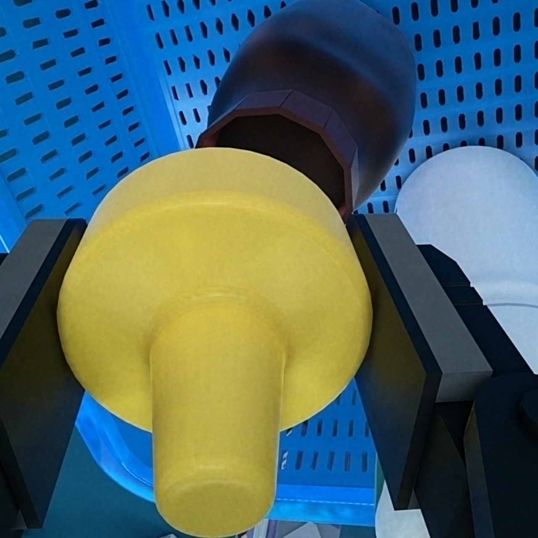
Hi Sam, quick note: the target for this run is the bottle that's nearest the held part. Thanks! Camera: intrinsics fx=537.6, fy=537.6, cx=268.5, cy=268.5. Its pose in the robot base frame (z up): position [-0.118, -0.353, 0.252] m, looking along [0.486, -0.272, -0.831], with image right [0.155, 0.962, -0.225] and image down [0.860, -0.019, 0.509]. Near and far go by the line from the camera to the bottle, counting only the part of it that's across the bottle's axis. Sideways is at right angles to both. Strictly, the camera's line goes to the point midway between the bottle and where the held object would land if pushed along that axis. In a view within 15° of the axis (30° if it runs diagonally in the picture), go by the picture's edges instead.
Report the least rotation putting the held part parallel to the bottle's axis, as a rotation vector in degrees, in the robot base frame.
[16, -4, 0]
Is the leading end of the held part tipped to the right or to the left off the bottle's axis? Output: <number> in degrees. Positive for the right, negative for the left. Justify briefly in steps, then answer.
Leading end at (219, 274)
30 mm back along its center line: (216, 426)
If it were straight, that would be at (136, 417)
The difference has a component of 73.2 px to the right
At about 9.25 px/mm, that's 73.2 / 9.25 = 7.9 mm
Its tail end leans asin(7.9 / 30) = 15° that way, so its leading end points to the left
Answer: -15
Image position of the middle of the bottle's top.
(267, 192)
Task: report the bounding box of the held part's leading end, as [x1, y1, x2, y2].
[82, 146, 351, 372]
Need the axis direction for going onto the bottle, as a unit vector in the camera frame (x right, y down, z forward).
[0.22, -0.51, 0.83]
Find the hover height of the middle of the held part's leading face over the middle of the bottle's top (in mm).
32.4
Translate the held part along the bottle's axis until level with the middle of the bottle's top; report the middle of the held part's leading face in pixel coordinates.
(267, 192)
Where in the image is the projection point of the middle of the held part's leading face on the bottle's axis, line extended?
(219, 274)
